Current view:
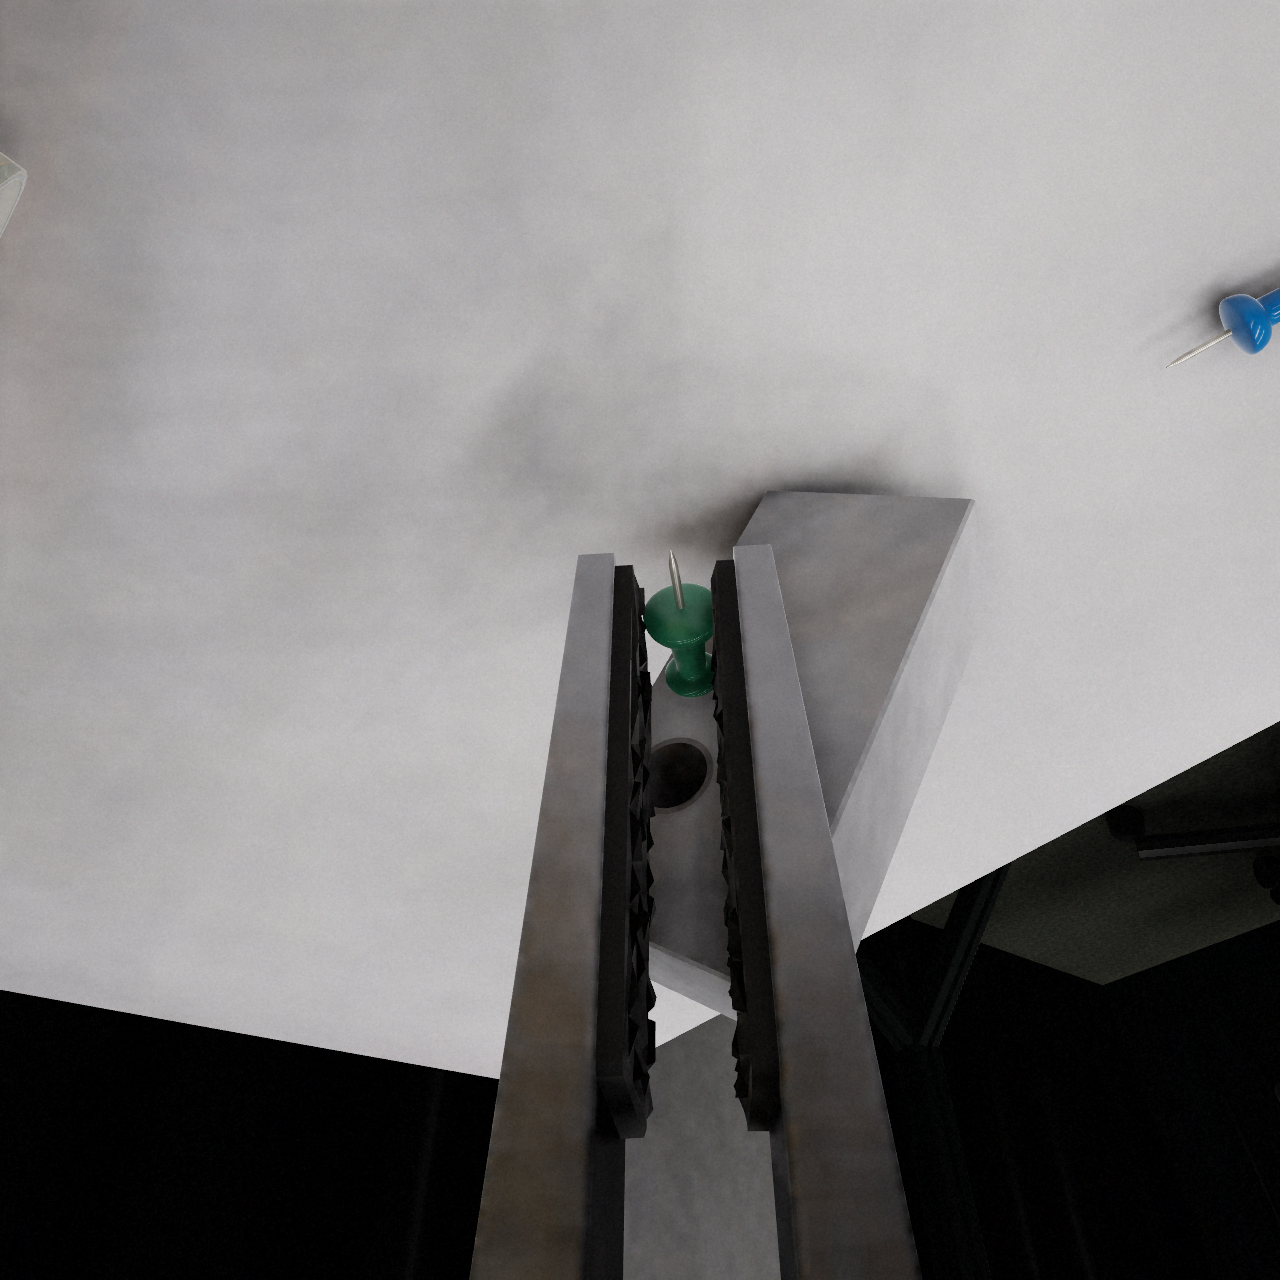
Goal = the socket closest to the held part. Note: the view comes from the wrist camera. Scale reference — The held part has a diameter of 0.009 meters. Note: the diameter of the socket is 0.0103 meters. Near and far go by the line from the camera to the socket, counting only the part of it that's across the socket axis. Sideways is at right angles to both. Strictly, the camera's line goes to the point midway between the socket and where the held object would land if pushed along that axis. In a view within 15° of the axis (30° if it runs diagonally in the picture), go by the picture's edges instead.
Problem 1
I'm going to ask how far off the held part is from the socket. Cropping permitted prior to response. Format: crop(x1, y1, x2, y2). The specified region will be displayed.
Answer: crop(530, 420, 980, 870)
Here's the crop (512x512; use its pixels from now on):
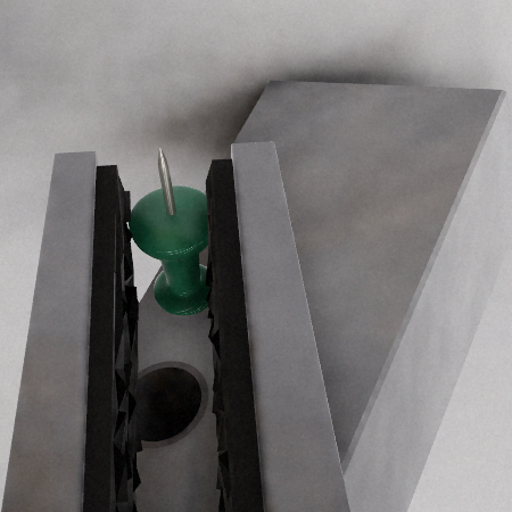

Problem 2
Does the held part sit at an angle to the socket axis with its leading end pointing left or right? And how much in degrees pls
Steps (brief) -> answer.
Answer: Leading end at (185, 290)
20 mm back along its center line: (161, 163)
If it were straight, that would be at (113, 164)
The difference has a component of 40.4 px right
At about 10.53 px/mm, that's 40.4 / 10.53 = 3.8 mm
Its back end leans asin(3.8 / 20) = 11° that way, so its leading end points left
So: left, 11°

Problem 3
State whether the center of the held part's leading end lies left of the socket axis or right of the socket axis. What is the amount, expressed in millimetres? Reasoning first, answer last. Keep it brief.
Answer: Leading end at (185, 290), socket at (160, 403)
Gap along the axis ≈ 14.8 mm
Pushed straight in, it lands at (228, 364)
Its miss has a component of 77.8 px right
Scale that way ≈ 8.32 px/mm
Offset = 77.8 / 8.32 = 9.4 mm
So: right, 9.4 mm

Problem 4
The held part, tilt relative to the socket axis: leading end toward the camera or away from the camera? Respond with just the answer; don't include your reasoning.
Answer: away

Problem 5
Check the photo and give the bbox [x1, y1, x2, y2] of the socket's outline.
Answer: [121, 367, 201, 441]

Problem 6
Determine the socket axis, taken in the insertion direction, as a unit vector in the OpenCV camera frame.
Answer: [0.39, 0.63, 0.67]

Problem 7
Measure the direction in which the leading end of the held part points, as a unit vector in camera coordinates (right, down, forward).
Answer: [0.16, 0.63, 0.76]
